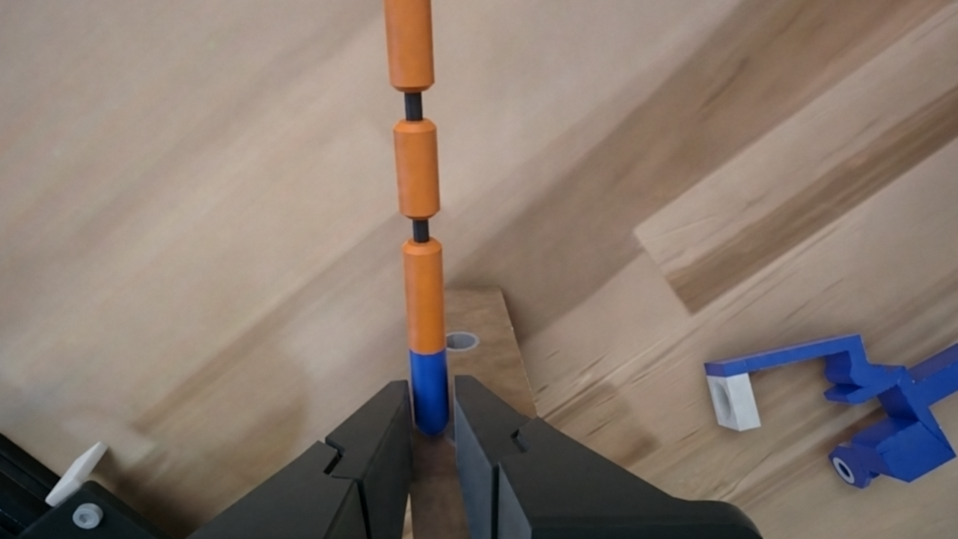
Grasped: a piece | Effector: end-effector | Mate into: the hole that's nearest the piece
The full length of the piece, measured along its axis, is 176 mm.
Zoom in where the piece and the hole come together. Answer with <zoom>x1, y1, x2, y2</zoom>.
<zoom>300, 320, 480, 500</zoom>
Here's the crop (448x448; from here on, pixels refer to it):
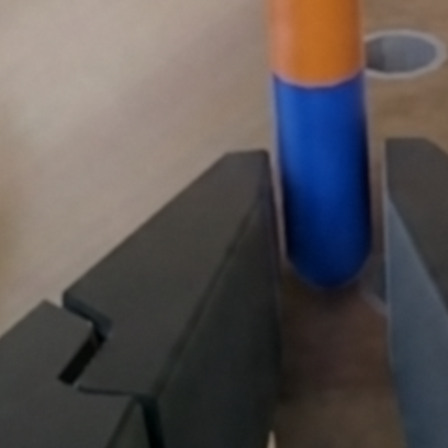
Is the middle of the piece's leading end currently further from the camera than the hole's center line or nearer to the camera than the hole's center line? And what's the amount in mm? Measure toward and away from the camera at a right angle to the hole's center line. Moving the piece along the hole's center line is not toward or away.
nearer, 0.1 mm
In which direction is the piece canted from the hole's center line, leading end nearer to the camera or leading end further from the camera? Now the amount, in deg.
further, 4.1°
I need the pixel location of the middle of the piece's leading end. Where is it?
(331, 279)
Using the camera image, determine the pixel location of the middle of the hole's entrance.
(424, 280)
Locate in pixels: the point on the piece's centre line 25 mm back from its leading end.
(317, 50)
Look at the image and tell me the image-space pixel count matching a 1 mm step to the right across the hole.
10.7
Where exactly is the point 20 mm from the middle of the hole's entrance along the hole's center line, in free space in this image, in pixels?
(418, 93)
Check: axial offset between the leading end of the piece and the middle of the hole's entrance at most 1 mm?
yes
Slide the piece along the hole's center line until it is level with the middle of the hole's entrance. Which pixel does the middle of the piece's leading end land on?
(331, 286)
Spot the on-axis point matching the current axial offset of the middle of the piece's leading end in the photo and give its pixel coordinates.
(424, 273)
